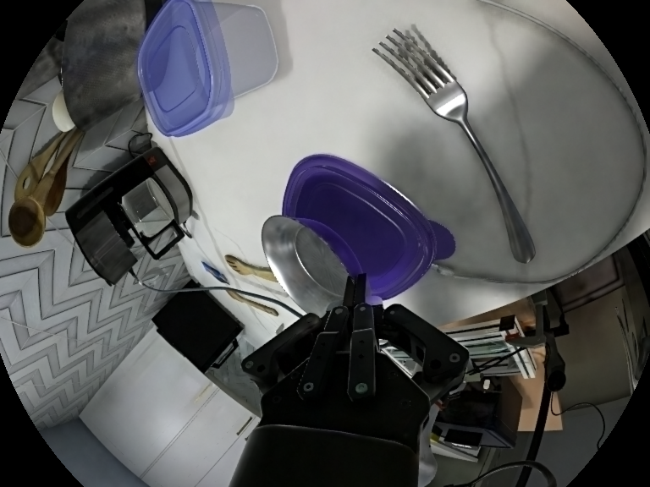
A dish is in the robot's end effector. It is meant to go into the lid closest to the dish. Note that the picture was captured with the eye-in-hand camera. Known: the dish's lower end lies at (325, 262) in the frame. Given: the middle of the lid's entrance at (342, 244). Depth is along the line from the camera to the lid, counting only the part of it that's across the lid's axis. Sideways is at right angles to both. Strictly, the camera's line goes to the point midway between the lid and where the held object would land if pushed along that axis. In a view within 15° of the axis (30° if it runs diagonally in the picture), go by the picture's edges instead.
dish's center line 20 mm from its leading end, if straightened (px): (314, 276)
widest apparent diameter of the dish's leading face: 96 px
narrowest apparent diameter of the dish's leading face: 50 px
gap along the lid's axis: 2.61 cm
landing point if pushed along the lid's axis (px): (338, 246)
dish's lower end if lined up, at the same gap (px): (329, 261)
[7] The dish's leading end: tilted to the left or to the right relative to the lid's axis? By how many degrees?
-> right, 11°
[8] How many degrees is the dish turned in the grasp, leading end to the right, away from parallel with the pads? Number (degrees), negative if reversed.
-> 33
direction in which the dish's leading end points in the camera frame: [0.67, -0.49, 0.56]
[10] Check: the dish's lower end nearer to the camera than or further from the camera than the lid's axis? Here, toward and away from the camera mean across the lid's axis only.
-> further
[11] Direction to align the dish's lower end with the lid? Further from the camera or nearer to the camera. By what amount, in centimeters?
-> nearer, 0.61 cm
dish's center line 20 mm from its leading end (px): (312, 273)
